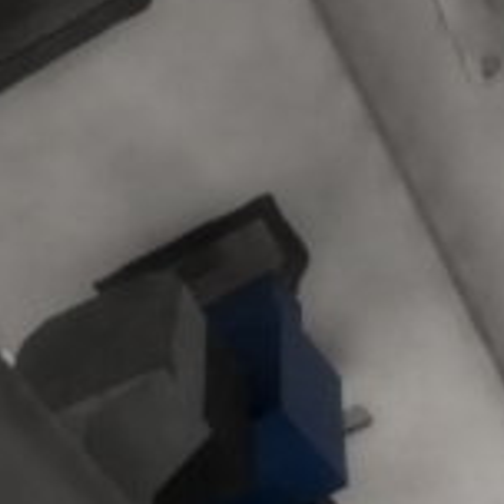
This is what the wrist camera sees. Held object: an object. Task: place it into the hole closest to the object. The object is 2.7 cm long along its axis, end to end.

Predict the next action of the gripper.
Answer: Tilt the object's tail end 4.9 degrees to the right, pivoting on its leading end. Shift the object 2 mm to the left and 3 mm nearer to the camera. Then guide it straight in.
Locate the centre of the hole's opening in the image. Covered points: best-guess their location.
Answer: (210, 285)
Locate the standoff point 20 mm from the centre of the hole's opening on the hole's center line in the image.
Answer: (220, 391)
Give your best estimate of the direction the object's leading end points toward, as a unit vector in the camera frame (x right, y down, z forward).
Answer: [-0.02, -0.65, 0.76]
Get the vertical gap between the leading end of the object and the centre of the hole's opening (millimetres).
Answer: 5
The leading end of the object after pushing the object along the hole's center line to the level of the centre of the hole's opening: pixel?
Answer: (228, 303)
